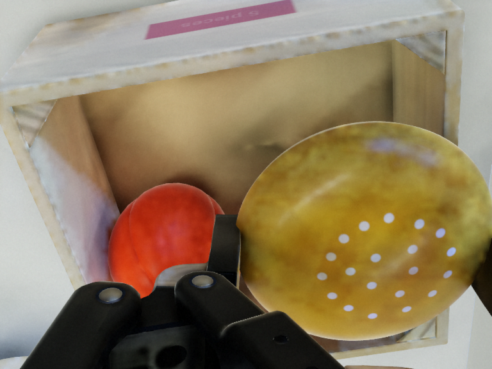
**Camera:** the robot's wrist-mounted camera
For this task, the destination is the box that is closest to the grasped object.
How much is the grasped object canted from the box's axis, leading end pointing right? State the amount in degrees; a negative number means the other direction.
1
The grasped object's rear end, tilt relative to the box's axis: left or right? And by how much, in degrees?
1 degree left
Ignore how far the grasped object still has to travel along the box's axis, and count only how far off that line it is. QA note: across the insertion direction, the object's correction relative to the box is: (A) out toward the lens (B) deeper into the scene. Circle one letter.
B
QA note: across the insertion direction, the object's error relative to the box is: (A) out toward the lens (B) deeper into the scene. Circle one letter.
A
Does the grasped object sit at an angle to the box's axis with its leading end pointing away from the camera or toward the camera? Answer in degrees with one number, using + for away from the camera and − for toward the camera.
2
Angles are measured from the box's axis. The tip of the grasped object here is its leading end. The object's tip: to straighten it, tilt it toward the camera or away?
Toward, by 2°.
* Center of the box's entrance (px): [256, 240]
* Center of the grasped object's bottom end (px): [359, 230]
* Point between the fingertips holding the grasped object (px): [353, 236]
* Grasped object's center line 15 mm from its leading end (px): [370, 263]
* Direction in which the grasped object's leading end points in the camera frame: [-0.02, -0.52, 0.85]
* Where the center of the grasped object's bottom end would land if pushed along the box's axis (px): [345, 192]
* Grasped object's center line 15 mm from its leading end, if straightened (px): [371, 264]
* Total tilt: 2 degrees
